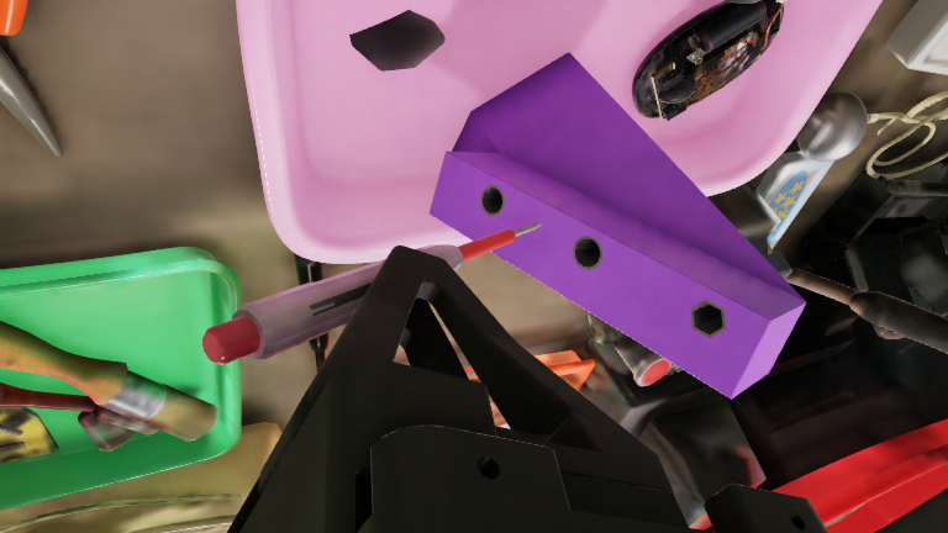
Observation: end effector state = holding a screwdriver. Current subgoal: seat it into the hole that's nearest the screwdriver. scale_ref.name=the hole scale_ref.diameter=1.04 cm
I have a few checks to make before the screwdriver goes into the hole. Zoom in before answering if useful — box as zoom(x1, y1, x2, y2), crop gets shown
zoom(480, 130, 640, 290)
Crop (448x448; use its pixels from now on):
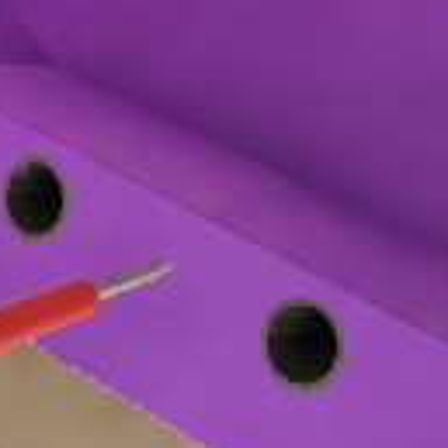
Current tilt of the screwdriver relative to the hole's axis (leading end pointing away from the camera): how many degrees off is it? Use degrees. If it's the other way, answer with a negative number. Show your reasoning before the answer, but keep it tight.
If it were straight, the screwdriver would be seen about 36° from end-on
It's seen about 30° from end-on
Its tail end leans 36 - 30 = 6° closer to the camera, so its leading end points farther from the camera
=> +6
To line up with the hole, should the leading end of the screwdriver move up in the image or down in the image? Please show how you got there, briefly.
Leading end at [171, 263], hole at [301, 344]
Gap along the axis ≈ 12.4 mm
Pushed straight in, it lands at [227, 258]
Its miss has a component of 95.0 px up in the image
Scale that way ≈ 7.73 px/mm
Offset = 95.0 / 7.73 = 12.3 mm
=> down
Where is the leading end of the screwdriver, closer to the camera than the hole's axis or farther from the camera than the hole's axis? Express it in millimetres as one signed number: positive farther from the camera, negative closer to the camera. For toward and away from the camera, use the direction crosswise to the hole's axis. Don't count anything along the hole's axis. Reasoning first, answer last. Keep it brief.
Leading end at [171, 263], hole at [301, 344]
Gap along the axis ≈ 12.4 mm
Pushed straight in, it lands at [227, 258]
Its miss has a component of 63.5 px farther from the camera
Scale that way ≈ 6.6 px/mm
Offset = 63.5 / 6.6 = 9.6 mm
=> +9.6
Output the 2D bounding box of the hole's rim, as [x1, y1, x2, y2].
[267, 304, 337, 384]
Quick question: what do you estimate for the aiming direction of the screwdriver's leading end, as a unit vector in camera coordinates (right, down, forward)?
[0.55, -0.23, 0.80]
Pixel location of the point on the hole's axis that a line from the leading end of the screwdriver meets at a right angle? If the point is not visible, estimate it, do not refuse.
[247, 353]
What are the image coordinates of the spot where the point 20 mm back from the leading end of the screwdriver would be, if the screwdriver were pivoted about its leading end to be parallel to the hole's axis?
[71, 272]
